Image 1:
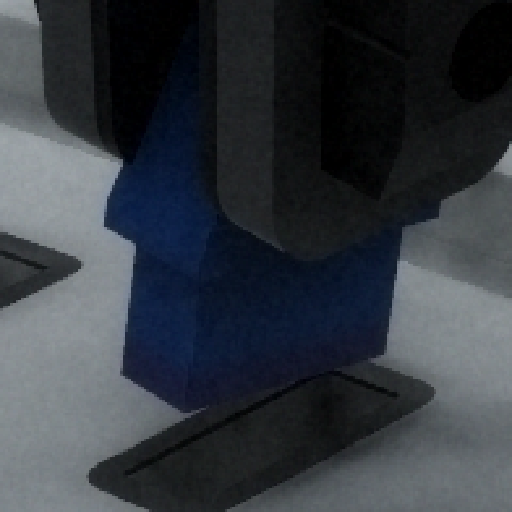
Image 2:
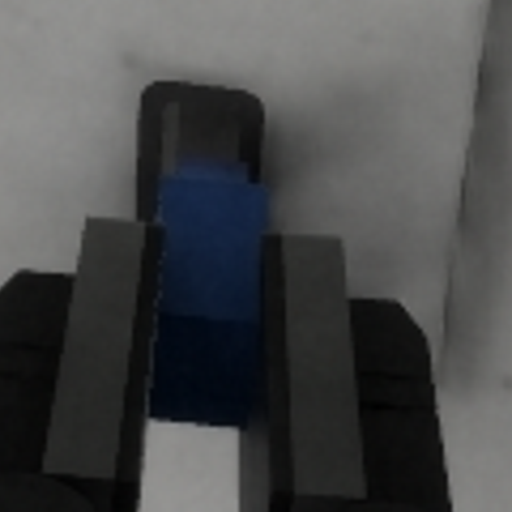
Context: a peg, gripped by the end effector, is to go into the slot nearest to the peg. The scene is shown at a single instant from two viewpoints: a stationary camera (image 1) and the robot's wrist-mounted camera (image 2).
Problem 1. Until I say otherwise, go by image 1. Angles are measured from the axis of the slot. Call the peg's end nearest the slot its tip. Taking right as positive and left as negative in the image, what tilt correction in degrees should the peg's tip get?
12°

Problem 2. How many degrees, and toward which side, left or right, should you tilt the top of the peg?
12 degrees, left

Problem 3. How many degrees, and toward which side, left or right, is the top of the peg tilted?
12 degrees, right

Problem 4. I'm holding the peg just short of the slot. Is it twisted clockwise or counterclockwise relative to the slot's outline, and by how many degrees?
Clockwise, 2 degrees.

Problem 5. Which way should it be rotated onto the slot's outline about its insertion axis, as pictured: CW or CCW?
CCW

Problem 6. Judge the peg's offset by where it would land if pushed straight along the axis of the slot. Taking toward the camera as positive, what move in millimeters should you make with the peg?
-2.6 mm

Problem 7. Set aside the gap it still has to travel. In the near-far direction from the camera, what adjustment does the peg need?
Move it farther from the camera.

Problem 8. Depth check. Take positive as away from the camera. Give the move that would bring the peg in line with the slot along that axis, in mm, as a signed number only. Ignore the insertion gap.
+2.6
